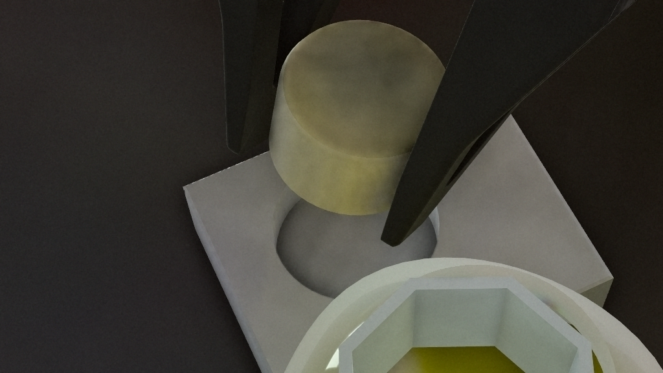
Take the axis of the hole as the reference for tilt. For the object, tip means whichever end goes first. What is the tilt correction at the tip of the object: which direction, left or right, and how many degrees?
Right, 10°
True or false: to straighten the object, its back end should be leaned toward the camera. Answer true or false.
true
